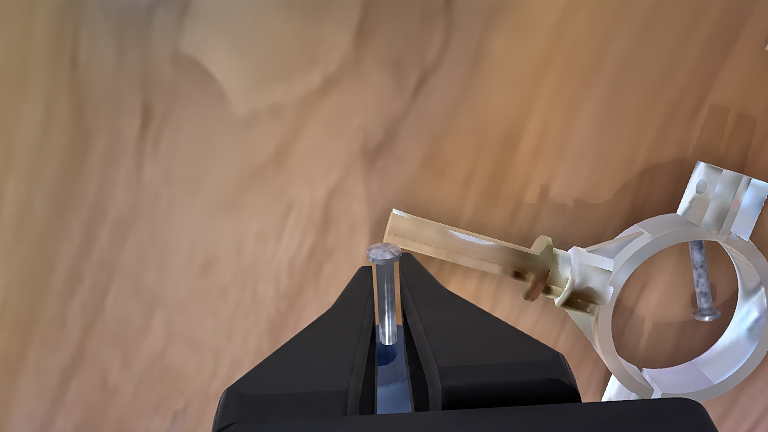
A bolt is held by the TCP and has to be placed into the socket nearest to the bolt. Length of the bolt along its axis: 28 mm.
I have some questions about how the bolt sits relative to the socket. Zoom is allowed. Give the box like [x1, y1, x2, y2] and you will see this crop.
[310, 210, 520, 420]
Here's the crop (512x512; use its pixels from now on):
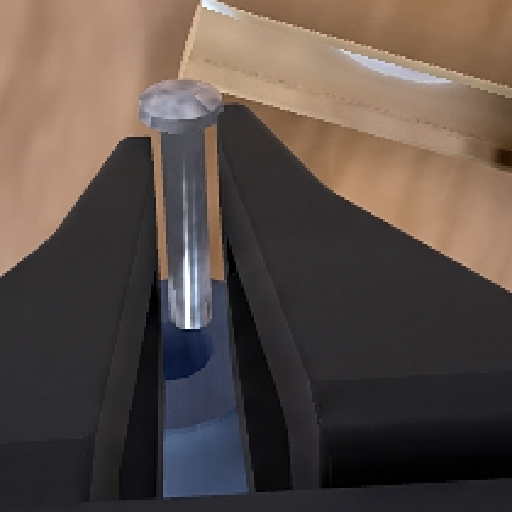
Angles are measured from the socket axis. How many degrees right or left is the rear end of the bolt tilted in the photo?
9° right.
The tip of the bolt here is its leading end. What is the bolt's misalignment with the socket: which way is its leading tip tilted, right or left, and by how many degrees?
Left, 9 degrees
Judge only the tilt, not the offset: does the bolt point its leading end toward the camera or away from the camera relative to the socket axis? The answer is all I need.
toward
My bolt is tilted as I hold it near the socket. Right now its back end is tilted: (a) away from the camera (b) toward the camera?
a
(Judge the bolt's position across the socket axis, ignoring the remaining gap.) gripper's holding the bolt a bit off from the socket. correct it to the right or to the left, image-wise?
to the left
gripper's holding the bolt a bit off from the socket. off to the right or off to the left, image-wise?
to the right
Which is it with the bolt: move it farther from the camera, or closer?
Move it farther from the camera, 3.9 mm.
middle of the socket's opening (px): (174, 349)
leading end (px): (191, 316)
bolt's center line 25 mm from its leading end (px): (181, 112)
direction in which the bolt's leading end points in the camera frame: [0.04, 0.89, 0.45]
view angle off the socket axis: 44°
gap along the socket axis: 8.5 mm
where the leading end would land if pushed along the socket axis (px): (203, 369)
